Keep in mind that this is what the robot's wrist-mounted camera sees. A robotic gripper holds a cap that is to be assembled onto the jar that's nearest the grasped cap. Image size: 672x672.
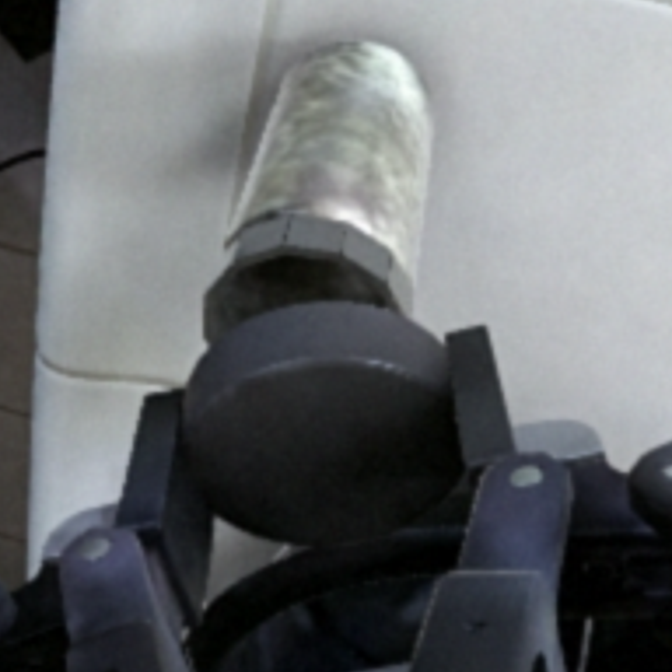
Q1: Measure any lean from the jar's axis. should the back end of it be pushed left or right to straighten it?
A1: left
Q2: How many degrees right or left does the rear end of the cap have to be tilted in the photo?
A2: 12° left.
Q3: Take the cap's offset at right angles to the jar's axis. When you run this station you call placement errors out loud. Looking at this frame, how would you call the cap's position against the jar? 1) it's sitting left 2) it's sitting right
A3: 2
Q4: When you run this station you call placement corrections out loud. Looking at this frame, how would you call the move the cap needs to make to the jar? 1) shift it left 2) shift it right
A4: 1
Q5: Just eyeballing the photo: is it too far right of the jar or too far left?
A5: It's too far right.
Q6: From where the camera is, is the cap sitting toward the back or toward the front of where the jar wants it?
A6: front
